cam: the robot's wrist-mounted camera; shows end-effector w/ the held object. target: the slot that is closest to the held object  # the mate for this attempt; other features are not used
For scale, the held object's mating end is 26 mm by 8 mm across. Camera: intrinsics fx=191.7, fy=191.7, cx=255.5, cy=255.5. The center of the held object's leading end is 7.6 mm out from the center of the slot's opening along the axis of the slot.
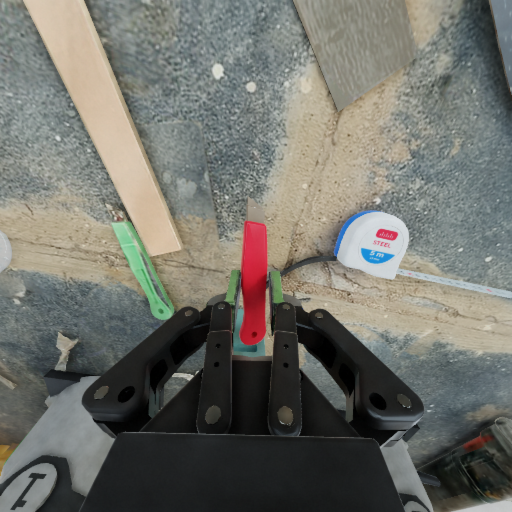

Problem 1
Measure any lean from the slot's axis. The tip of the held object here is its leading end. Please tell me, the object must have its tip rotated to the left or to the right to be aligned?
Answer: To the left.

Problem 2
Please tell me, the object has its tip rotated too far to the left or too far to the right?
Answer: Too far to the right.

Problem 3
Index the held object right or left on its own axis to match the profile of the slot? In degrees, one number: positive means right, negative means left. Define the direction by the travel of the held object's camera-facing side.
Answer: -19

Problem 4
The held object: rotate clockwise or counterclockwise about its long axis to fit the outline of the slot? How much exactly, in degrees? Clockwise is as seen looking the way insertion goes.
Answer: clockwise, 19°

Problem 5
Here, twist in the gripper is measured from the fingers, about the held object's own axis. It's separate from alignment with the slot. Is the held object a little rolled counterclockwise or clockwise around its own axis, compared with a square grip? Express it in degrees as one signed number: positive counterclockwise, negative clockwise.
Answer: +20
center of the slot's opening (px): (243, 347)
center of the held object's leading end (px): (252, 342)
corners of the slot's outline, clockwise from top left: (230, 343), (257, 344), (257, 352), (229, 350)
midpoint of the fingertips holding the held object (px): (255, 281)
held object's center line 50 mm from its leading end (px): (253, 300)
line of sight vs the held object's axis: 42°
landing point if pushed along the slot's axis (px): (251, 348)
